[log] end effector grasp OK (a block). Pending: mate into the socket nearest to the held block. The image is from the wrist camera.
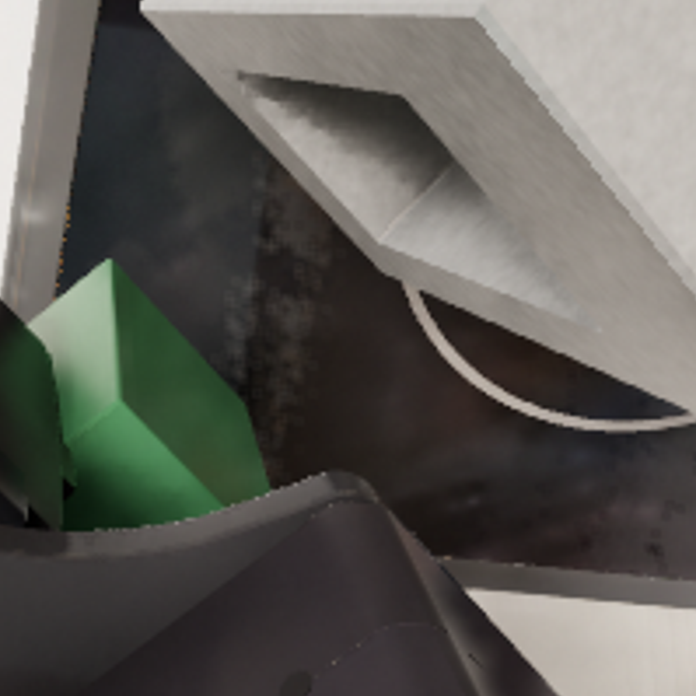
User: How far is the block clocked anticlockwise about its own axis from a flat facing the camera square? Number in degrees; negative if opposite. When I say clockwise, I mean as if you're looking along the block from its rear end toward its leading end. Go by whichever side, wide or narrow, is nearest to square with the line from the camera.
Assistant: -24
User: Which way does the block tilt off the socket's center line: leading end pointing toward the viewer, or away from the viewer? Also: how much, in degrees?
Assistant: Toward, 12 degrees
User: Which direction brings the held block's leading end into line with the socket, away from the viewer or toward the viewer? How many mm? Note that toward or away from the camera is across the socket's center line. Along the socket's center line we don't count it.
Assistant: Toward, 3.4 mm
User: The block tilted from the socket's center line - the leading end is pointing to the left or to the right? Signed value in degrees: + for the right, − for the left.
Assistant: 9
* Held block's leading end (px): (194, 402)
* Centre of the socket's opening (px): (388, 184)
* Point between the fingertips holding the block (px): (55, 470)
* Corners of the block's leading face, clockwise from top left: (109, 255), (247, 405), (302, 587), (119, 398)
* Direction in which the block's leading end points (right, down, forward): [0.76, -0.62, -0.20]
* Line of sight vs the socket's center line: 77 degrees
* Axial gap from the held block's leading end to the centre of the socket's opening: 29.9 mm
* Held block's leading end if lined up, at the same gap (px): (189, 397)
